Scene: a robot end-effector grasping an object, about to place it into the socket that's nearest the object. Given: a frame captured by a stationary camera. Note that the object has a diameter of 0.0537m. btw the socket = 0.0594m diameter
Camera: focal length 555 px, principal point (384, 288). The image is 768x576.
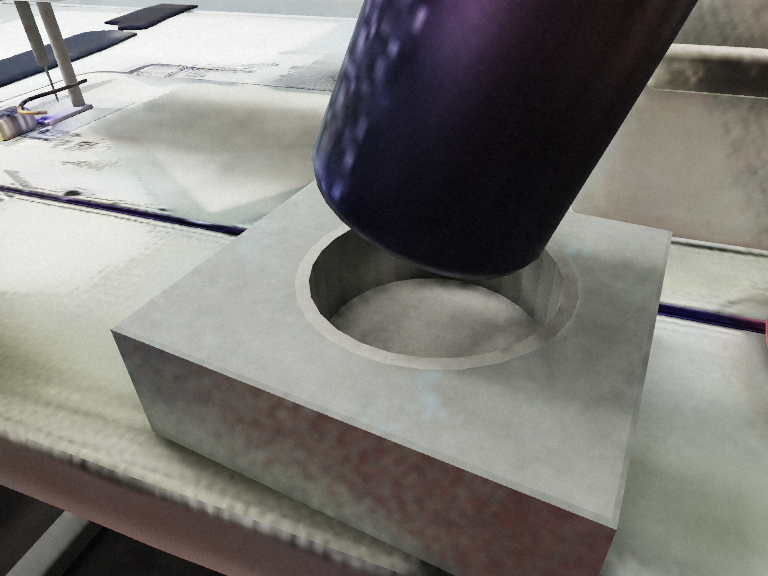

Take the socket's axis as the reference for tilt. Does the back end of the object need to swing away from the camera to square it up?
Yes
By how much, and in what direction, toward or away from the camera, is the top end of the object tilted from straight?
2° toward the camera
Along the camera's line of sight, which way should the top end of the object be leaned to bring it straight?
Away from the camera
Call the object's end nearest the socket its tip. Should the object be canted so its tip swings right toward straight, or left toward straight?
Right
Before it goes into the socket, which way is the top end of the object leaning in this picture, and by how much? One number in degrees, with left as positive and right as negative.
-22°
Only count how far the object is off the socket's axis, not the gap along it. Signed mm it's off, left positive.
2.5 mm
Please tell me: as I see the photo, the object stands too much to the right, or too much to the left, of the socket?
Too much to the left
